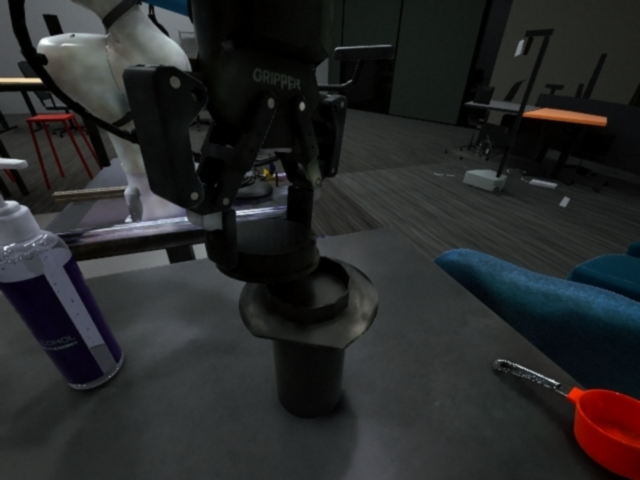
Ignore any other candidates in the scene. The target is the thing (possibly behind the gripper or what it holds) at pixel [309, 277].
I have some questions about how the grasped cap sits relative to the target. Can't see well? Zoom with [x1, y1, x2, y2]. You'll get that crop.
[140, 130, 390, 380]
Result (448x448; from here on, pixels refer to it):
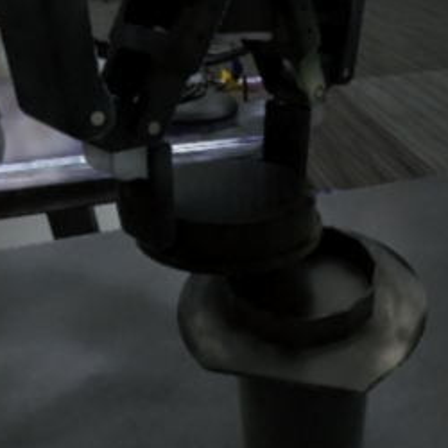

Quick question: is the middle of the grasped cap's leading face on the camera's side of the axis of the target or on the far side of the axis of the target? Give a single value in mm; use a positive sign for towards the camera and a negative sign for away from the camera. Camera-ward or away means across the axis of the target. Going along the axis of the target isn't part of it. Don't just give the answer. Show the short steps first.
Leading end at [230, 228], target at [303, 265]
Gap along the axis ≈ 13.7 mm
Pushed straight on, it lands at [233, 254]
Its miss has a component of 14.4 px away from the camera
Scale that way ≈ 1.49 px/mm
Offset = 14.4 / 1.49 = 9.7 mm
Answer: -9.7

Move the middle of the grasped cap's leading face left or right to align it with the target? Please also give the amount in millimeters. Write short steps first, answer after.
Leading end at [230, 228], target at [303, 265]
Gap along the axis ≈ 13.7 mm
Pushed straight on, it lands at [233, 254]
Its miss has a component of 69.4 px left
Scale that way ≈ 2.41 px/mm
Offset = 69.4 / 2.41 = 28.8 mm
Answer: right, 28.8 mm

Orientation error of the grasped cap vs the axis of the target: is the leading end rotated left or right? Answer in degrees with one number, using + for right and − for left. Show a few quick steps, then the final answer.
Leading end at [230, 228]
10 mm back along its center line: [230, 205]
If it were straight, that would be at [228, 207]
The difference has a component of 1.8 px right
At about 2.54 px/mm, that's 1.8 / 2.54 = 0.7 mm
Its top leans asin(0.7 / 10) = 4° that way, so its leading end points left
Answer: -4

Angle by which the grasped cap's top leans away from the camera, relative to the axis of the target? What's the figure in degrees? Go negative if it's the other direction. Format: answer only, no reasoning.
7
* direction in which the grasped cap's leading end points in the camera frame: [-0.07, 0.92, 0.39]
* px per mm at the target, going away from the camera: 1.5
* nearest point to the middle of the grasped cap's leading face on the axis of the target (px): [302, 238]
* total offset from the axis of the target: 30.3 mm
